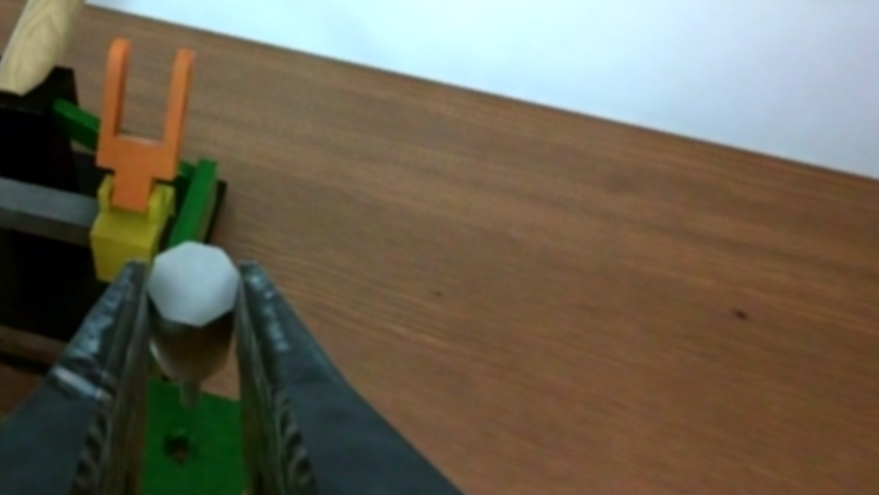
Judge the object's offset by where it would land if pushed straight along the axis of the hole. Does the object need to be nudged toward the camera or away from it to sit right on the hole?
Toward it
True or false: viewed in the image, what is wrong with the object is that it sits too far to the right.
True
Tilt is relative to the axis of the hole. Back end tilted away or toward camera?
toward
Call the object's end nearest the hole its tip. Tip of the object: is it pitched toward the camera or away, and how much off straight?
Away, 3°
